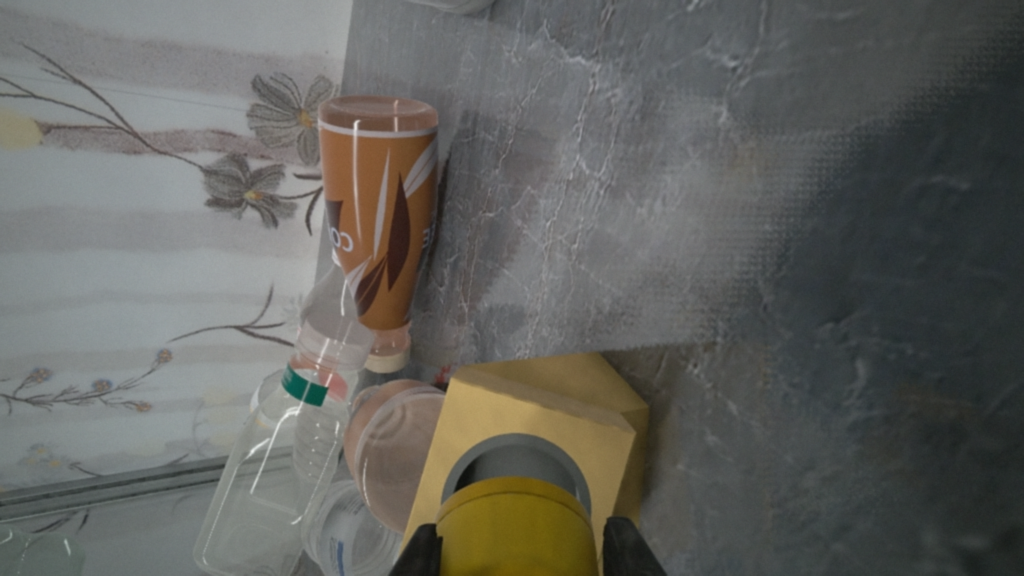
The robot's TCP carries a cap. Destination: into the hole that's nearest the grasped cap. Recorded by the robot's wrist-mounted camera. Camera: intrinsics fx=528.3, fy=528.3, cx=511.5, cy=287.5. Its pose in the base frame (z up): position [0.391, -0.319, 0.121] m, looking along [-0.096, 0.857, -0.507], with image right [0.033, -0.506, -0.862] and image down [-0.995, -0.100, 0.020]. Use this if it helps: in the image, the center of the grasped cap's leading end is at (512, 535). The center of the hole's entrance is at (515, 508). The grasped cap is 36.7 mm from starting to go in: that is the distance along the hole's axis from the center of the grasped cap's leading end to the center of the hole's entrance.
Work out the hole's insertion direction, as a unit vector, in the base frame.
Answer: [-0.11, 0.85, -0.52]

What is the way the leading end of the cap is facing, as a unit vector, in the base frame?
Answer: [0.34, 0.81, -0.47]

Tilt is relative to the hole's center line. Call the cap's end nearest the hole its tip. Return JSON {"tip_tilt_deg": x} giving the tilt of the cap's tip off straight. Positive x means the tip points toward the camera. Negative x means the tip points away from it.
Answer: {"tip_tilt_deg": 26}

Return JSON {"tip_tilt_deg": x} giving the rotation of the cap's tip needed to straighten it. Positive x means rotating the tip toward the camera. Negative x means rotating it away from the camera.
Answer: {"tip_tilt_deg": -26}

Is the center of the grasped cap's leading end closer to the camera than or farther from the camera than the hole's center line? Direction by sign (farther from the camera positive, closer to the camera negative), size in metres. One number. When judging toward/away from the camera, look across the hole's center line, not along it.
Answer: -0.0097

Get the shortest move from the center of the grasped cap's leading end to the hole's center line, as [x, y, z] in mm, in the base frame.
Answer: [-9.7, -1.3, 0.0]

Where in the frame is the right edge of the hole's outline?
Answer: (580, 511)

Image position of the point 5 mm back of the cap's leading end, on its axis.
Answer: (512, 558)

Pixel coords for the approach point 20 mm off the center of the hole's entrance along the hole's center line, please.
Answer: (515, 545)

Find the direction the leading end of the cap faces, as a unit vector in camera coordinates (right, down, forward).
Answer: [0.00, -0.43, 0.90]

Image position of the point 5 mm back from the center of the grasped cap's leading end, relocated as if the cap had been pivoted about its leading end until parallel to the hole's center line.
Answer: (512, 547)

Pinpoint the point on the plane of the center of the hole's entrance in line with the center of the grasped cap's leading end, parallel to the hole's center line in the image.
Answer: (514, 470)

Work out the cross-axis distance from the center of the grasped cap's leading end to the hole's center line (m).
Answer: 0.0098 m
